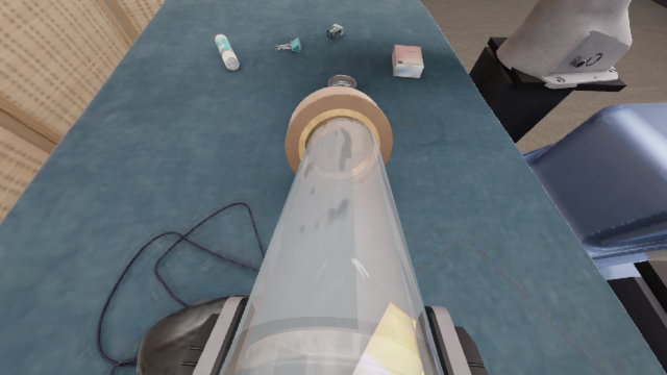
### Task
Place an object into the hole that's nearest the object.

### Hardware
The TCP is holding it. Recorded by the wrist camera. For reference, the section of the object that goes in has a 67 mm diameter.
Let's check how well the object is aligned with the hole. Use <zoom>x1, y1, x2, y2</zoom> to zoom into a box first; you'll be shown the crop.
<zoom>200, 25, 550, 375</zoom>
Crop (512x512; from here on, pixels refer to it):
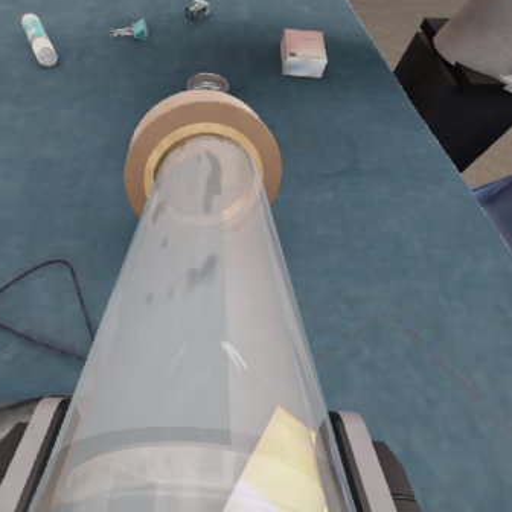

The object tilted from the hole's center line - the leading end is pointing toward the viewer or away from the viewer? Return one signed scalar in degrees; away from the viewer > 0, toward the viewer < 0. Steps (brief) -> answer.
Leading end at (208,186)
50 mm back along its center line: (206,228)
If it were straight, that would be at (218,229)
The difference has a component of 3.1 px toward the viewer
At about 1.59 px/mm, that's 3.1 / 1.59 = 1.9 mm
Its back end leans asin(1.9 / 50) = 2° that way, so its leading end points away from the viewer
So: 2

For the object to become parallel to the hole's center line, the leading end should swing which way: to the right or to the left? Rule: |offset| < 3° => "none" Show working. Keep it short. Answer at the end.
Leading end at (208,186)
50 mm back along its center line: (206,228)
If it were straight, that would be at (218,229)
The difference has a component of 11.9 px to the left
At about 1.93 px/mm, that's 11.9 / 1.93 = 6.2 mm
Its back end leans asin(6.2 / 50) = 7° that way, so its leading end points to the right
So: left

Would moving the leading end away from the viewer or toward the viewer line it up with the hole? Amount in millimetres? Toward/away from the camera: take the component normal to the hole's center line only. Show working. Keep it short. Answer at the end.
Leading end at (208,186), hole at (204,183)
Gap along the axis ≈ 13.3 mm
Pushed straight in, it lands at (206,177)
Its miss has a component of 5.1 px toward the viewer
Scale that way ≈ 1.33 px/mm
Offset = 5.1 / 1.33 = 3.8 mm
So: 3.8 mm away
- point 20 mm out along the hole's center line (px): (207,197)
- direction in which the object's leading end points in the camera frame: [0.05, -0.57, 0.82]
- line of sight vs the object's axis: 26°
